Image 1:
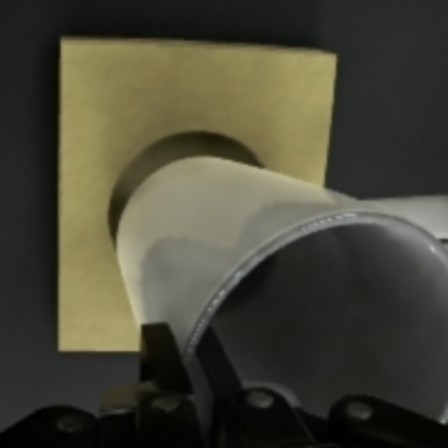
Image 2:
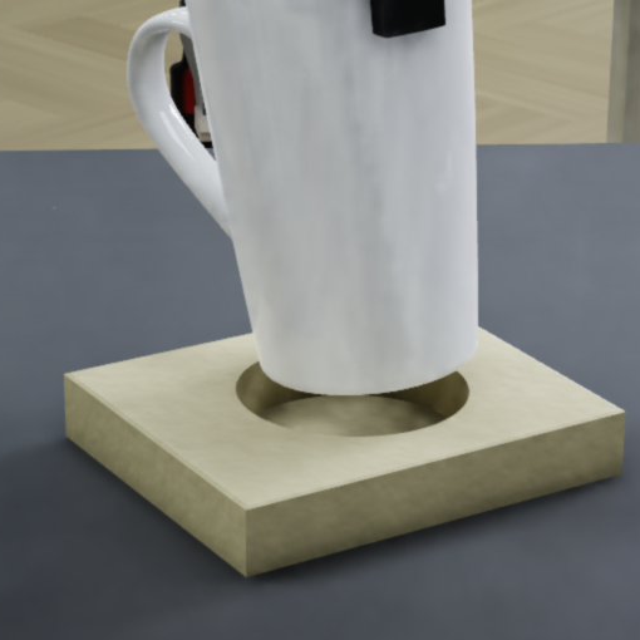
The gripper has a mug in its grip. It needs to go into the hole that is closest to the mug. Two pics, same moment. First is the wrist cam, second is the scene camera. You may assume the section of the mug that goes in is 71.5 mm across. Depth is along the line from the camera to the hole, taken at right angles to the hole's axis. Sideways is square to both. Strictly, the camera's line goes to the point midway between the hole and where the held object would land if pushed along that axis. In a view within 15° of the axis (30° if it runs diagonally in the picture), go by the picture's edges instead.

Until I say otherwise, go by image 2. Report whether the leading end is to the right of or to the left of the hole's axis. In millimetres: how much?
Right, 5.1 mm

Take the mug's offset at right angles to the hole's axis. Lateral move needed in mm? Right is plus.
-5.1 mm

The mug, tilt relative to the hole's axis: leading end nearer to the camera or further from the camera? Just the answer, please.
Nearer

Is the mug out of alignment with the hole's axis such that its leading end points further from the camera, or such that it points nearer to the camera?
Nearer

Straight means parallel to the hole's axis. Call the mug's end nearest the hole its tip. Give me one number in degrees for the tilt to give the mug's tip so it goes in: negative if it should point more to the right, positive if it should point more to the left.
+6.6°

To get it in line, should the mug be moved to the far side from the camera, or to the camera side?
To the camera side, 3.5 mm.

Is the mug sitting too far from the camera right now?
Yes
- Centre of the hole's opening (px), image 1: (195, 217)
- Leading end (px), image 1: (198, 239)
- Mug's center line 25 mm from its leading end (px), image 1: (216, 257)
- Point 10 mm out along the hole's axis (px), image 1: (199, 224)
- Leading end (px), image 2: (370, 355)
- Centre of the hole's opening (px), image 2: (353, 388)
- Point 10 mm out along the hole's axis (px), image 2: (353, 358)
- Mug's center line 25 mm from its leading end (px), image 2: (361, 280)
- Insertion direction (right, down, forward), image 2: [-0.05, 0.90, 0.43]
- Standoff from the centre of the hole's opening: 9.6 mm
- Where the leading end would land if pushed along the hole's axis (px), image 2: (369, 383)
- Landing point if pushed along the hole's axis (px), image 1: (194, 231)
